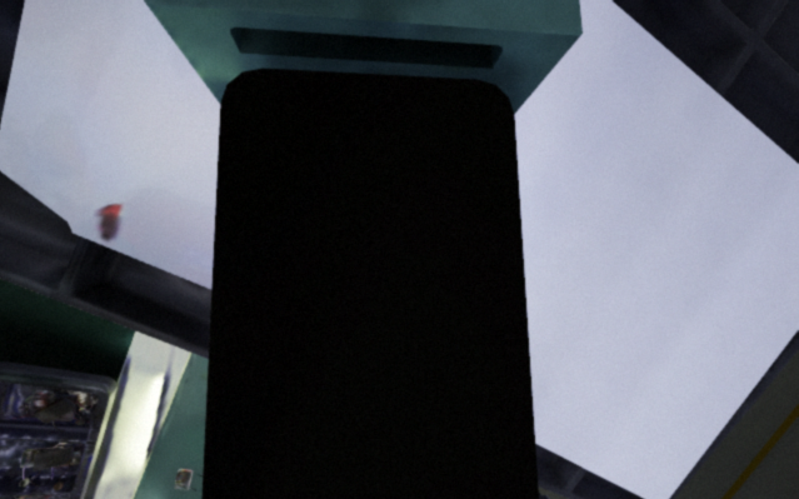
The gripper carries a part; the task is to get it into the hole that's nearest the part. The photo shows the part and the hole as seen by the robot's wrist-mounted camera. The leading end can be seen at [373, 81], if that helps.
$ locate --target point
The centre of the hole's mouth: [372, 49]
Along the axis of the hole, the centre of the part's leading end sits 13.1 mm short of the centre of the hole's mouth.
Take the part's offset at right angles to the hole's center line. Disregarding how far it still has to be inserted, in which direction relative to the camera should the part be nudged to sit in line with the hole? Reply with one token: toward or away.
away

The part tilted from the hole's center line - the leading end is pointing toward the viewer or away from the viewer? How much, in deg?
toward, 1°
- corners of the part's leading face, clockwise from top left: [240, 63], [497, 77], [485, 96], [251, 85]
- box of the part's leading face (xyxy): [240, 63, 497, 96]
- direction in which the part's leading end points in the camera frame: [-0.02, -0.99, 0.12]
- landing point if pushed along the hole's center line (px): [373, 36]
